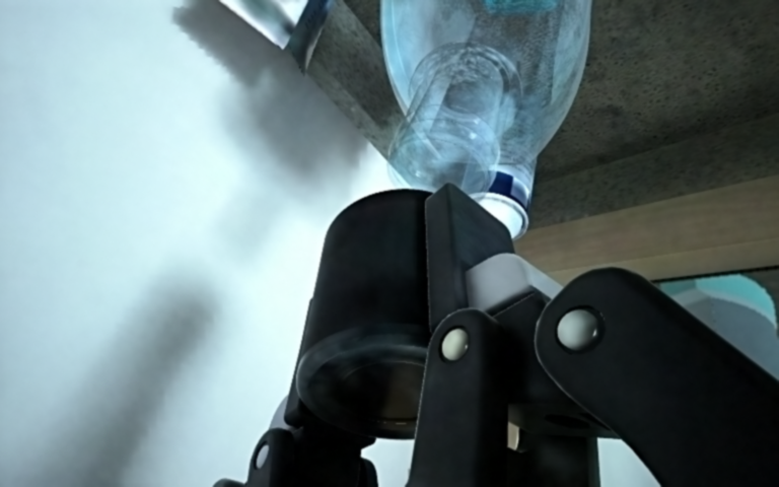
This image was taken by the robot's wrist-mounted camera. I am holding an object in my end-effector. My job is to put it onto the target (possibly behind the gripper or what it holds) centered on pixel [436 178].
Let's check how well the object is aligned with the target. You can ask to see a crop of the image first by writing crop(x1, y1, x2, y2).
crop(160, 0, 630, 470)
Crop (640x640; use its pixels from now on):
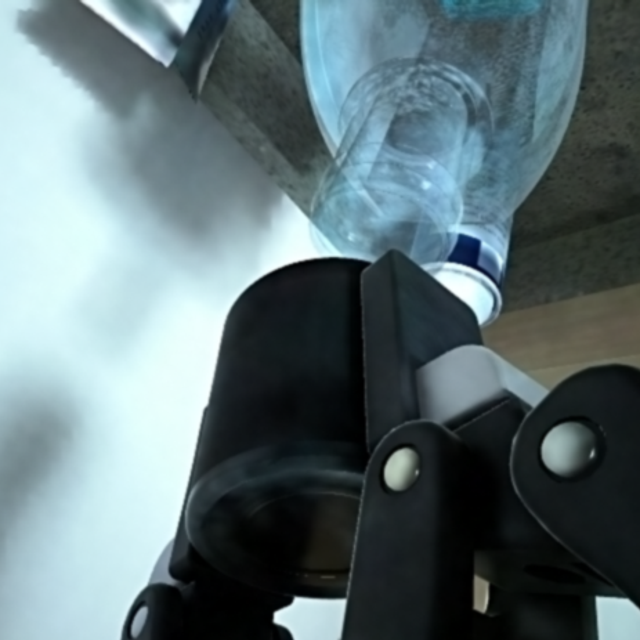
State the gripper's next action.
Swing the object's back end 11° left and 15° away from the camera, pivoting on its leading end. Shift the object 2.5 mm right and 6.9 mm away from the camera. Then guide it straight on.
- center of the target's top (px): (376, 242)
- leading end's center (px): (331, 342)
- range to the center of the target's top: 14.6 cm
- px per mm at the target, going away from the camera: 2.9
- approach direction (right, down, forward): [0.29, -0.79, 0.54]
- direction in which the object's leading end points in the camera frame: [0.06, -0.67, 0.74]
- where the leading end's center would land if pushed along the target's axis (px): (373, 220)
